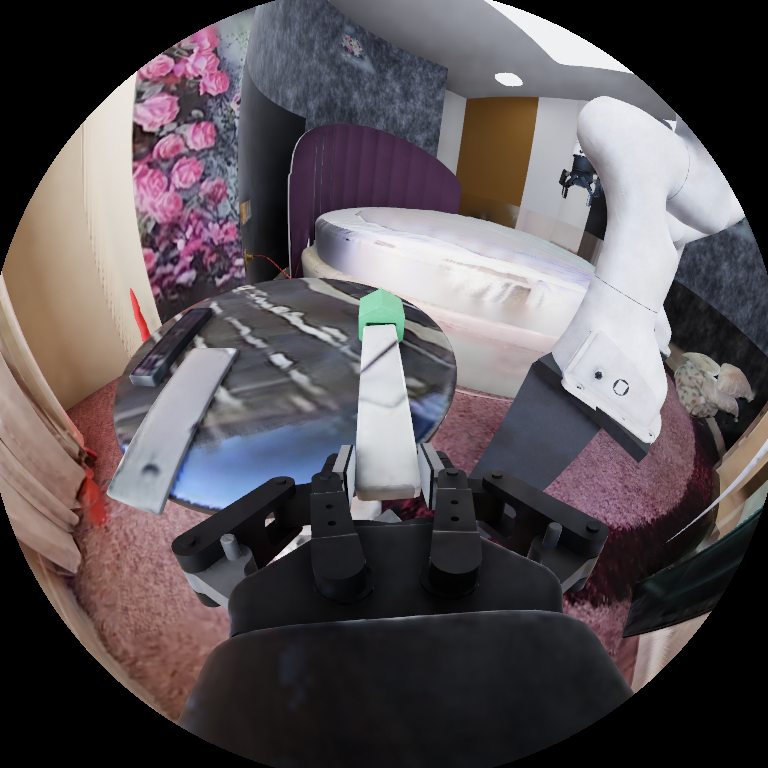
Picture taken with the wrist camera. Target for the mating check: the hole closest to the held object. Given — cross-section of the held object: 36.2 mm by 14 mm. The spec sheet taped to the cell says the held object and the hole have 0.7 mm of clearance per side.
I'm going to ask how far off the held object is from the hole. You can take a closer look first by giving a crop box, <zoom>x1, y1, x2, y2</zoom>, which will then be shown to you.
<zoom>320, 290, 430, 400</zoom>
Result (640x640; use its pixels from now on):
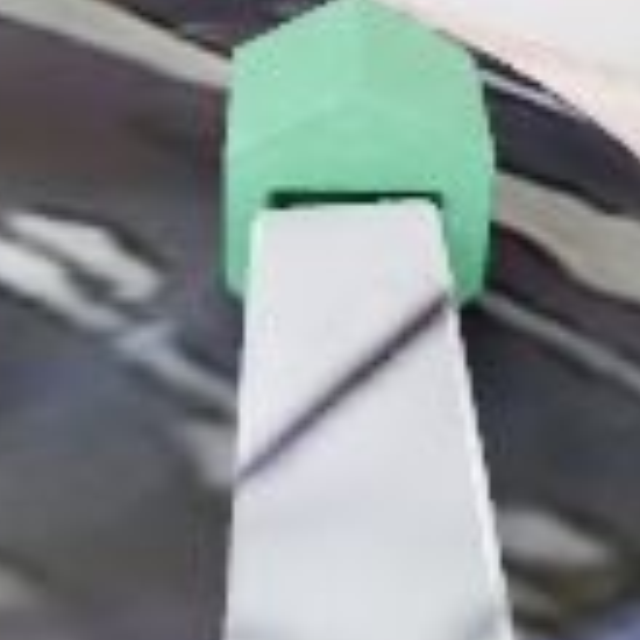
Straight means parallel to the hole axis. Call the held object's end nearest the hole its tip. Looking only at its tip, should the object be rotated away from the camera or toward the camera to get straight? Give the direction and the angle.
Toward the camera, 6°
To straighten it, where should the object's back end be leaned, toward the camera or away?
It should be leaned away from the camera.
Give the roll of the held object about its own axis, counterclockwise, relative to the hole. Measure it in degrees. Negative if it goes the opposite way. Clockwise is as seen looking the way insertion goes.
6
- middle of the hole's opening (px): [358, 223]
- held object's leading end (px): [346, 232]
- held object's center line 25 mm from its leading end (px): [349, 287]
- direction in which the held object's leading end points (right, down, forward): [-0.04, -0.58, 0.82]
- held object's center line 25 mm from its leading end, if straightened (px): [349, 300]
